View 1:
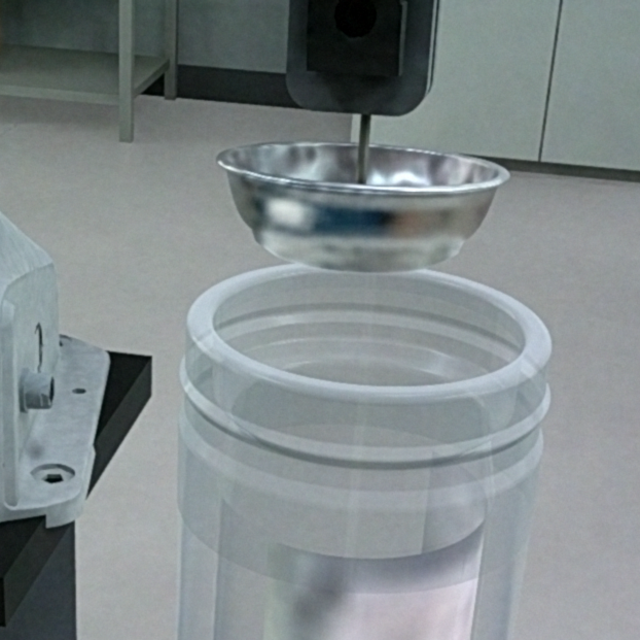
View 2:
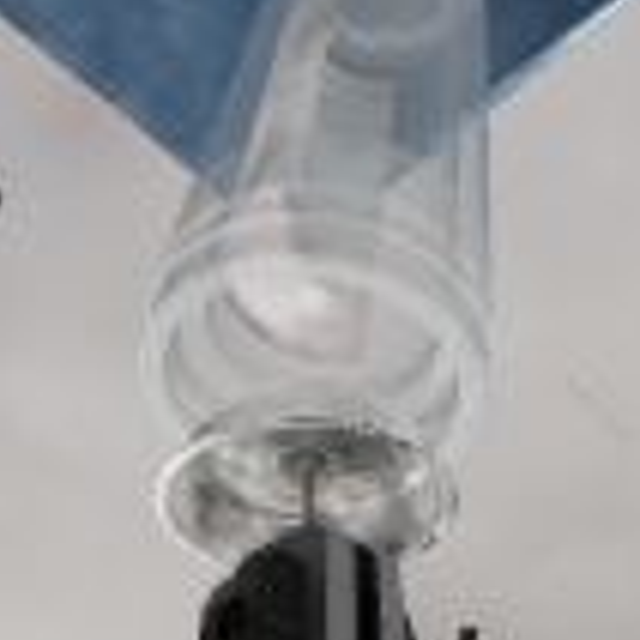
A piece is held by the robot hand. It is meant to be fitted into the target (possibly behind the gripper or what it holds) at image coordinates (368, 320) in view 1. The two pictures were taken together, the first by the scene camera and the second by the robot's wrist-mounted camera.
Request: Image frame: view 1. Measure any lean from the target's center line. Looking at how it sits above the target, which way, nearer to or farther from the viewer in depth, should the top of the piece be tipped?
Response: Toward the viewer
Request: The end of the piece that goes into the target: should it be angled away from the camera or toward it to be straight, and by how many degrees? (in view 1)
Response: Away from the camera, 7°
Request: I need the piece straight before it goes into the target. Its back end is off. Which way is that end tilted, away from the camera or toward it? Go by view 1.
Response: Away from the camera.
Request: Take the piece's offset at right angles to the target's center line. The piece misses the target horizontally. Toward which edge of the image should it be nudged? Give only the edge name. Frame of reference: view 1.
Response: right
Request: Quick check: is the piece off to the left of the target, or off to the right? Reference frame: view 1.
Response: It's off to the left.
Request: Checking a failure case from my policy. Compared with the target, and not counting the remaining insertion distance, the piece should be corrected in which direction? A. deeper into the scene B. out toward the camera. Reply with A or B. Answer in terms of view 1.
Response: A
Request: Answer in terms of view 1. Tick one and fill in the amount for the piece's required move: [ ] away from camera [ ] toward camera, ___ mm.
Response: Away from camera, 1.3 mm
